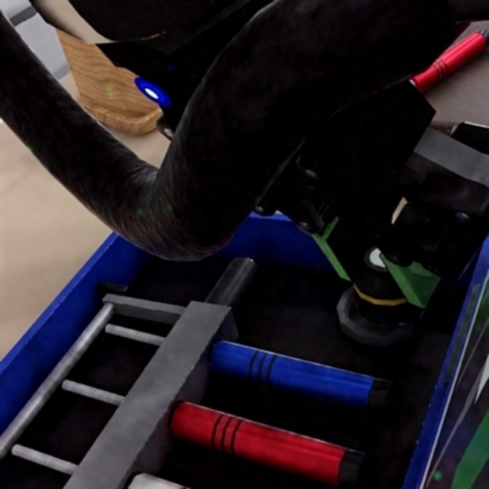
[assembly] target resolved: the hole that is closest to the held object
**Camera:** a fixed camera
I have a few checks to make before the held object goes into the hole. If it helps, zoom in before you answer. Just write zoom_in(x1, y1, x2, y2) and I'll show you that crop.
zoom_in(299, 230, 489, 420)
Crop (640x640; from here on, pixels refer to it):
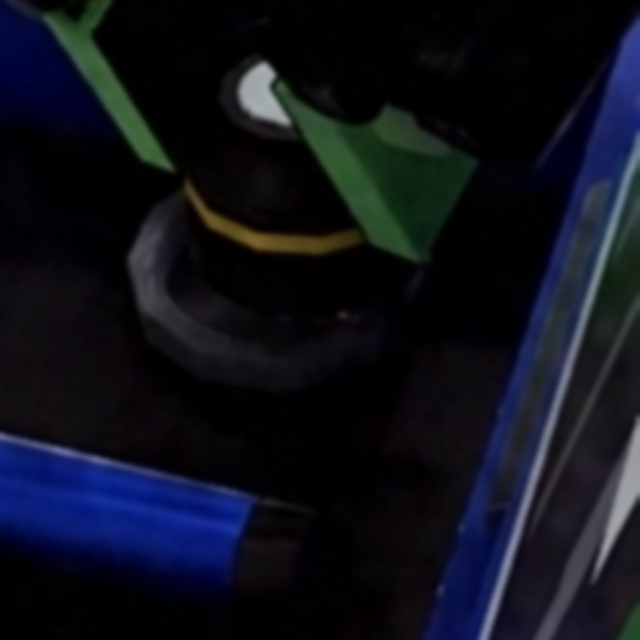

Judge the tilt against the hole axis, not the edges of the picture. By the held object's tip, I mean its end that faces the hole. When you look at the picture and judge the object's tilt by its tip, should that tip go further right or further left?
The tip should go further right.

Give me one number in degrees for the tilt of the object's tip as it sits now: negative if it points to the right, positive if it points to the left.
+4°

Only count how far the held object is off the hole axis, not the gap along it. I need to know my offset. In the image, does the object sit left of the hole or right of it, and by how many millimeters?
Right of it, 3.6 mm

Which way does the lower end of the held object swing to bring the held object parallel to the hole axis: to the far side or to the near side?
Far side

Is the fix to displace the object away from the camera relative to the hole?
Yes
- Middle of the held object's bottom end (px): (306, 251)
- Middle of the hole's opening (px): (277, 252)
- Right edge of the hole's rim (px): (402, 239)
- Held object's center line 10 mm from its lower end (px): (304, 187)
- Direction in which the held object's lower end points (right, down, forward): [0.13, 0.83, 0.55]
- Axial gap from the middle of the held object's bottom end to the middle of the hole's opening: 5.4 mm
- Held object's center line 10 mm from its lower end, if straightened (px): (299, 192)
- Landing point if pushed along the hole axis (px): (310, 281)
